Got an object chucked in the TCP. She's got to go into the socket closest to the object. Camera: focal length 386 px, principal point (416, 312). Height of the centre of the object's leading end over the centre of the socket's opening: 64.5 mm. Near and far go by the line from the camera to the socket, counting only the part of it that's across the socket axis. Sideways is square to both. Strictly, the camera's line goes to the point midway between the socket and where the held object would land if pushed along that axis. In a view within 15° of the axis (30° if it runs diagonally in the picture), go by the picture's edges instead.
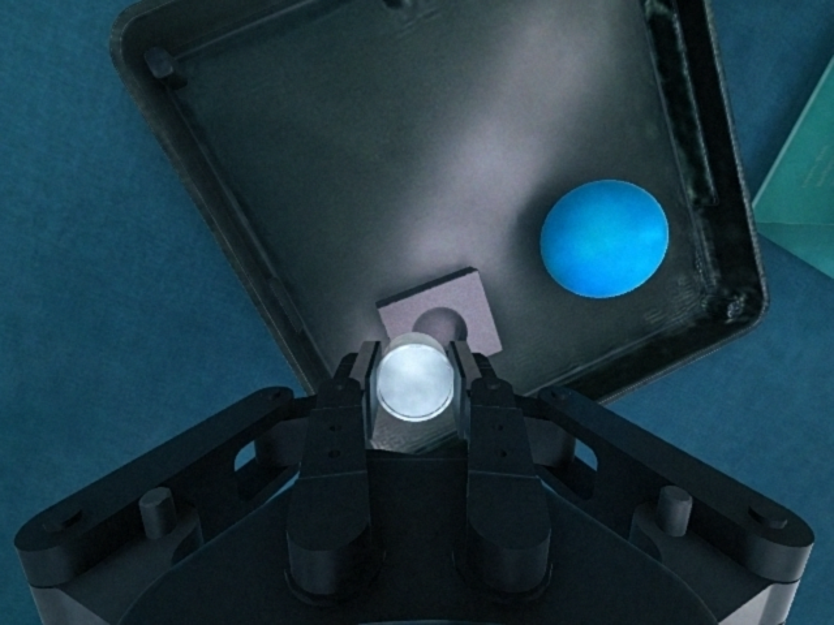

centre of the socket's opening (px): (439, 334)
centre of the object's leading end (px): (414, 363)
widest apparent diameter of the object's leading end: 65 px
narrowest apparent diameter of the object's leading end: 62 px
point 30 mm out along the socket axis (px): (452, 350)
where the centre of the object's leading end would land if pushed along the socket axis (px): (397, 325)
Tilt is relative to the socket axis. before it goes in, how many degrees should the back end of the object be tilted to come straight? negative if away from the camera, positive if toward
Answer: -7°
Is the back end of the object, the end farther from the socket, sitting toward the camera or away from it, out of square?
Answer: Toward the camera
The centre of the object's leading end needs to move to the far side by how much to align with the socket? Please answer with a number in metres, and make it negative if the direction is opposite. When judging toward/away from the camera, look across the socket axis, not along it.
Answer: +0.0190
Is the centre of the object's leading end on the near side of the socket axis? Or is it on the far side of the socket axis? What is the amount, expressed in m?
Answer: near side, 0.0190 m
